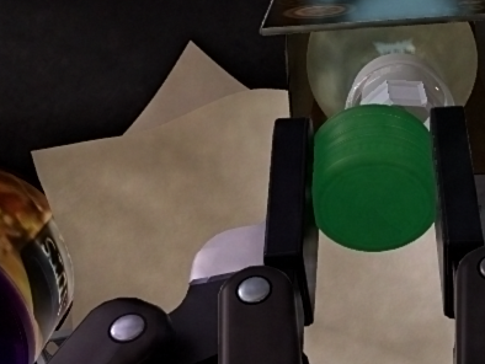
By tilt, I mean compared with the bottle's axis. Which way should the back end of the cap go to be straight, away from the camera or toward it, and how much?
Toward the camera, 17 degrees.
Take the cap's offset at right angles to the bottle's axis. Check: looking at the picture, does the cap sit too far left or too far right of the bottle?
Too far left
